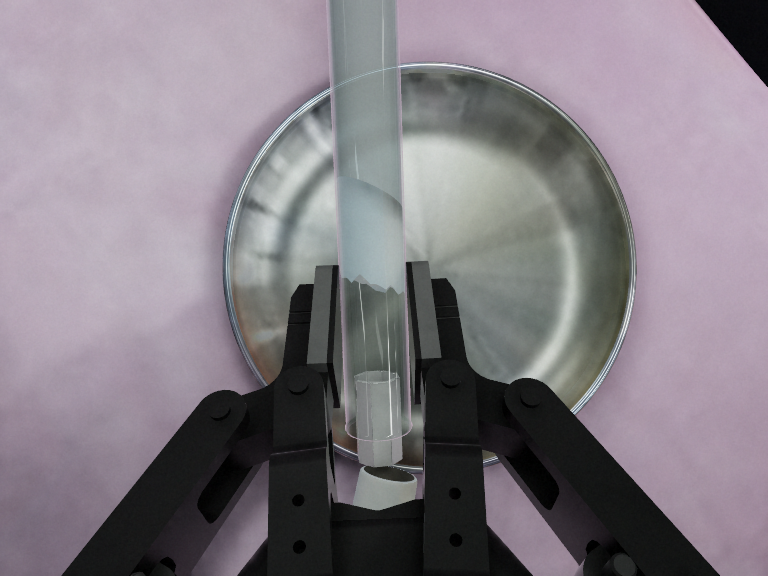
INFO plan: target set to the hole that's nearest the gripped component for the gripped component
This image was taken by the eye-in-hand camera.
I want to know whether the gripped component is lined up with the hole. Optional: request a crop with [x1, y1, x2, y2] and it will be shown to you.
[240, 330, 450, 540]
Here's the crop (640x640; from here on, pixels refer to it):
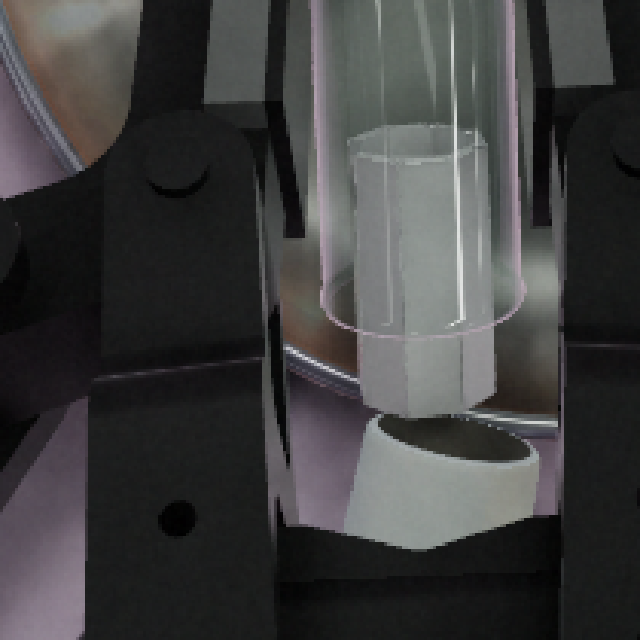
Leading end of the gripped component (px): x=426, y=387
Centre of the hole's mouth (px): x=454, y=436
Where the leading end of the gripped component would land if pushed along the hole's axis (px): x=419, y=424
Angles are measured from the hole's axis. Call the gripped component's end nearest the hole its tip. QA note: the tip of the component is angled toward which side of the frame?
Right
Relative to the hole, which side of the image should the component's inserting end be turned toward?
Left
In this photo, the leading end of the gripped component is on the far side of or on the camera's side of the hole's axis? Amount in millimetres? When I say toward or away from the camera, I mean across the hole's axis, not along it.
Far side, 2.1 mm
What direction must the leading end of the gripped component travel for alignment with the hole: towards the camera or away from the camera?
Towards
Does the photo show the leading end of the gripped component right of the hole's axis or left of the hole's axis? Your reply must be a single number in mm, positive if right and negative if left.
-3.7
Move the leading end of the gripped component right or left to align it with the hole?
Right
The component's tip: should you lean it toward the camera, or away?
toward
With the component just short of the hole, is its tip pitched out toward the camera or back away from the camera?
Back away from the camera
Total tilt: 17°
